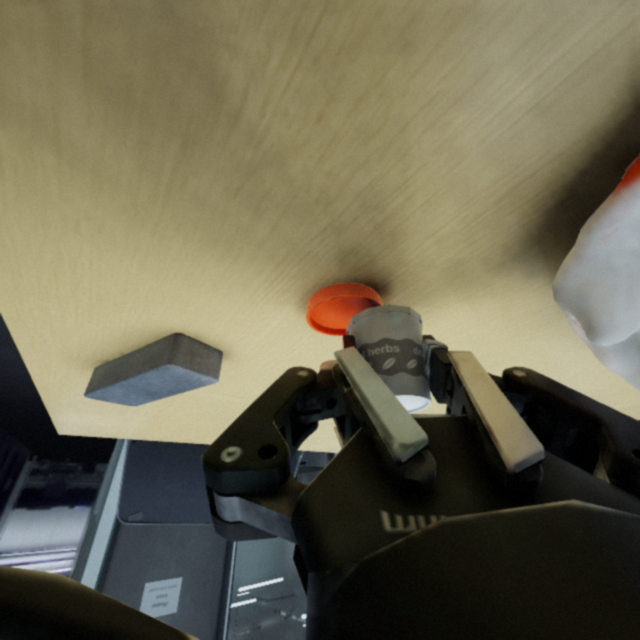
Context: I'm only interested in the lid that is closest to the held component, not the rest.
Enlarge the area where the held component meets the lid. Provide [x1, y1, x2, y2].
[270, 180, 540, 450]
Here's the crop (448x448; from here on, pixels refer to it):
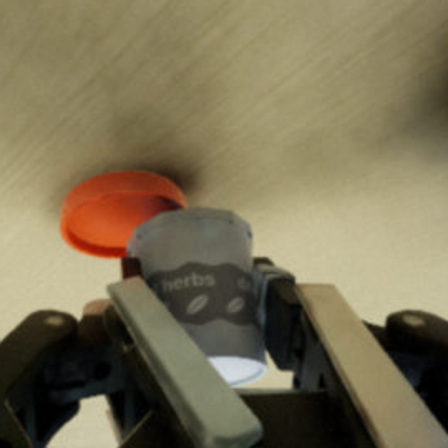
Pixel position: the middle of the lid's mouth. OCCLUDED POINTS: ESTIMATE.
(124, 229)
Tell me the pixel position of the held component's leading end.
(188, 242)
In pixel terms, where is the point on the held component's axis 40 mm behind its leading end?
(203, 347)
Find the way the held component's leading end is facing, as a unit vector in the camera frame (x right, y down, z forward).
[0.00, -0.84, 0.54]
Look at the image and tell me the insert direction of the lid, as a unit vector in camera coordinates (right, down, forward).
[-0.02, -0.85, 0.52]
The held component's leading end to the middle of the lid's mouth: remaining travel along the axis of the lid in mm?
12.2 mm
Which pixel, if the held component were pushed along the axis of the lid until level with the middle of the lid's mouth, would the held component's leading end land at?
(183, 214)
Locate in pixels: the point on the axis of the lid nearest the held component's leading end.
(126, 256)
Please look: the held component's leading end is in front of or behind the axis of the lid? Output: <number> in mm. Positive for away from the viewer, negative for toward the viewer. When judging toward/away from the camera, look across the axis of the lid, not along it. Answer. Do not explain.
-5.5
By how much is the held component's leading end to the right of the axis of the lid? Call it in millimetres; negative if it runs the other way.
23.6
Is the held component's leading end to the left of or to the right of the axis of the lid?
right
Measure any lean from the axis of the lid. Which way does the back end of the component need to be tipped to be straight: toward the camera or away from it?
The back end needs to be tipped away from the camera.
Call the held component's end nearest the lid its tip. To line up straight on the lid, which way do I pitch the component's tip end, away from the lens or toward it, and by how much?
Toward the lens, 2°
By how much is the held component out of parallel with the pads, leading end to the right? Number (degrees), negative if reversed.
-1
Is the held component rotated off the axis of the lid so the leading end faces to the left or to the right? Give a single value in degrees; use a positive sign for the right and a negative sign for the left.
1
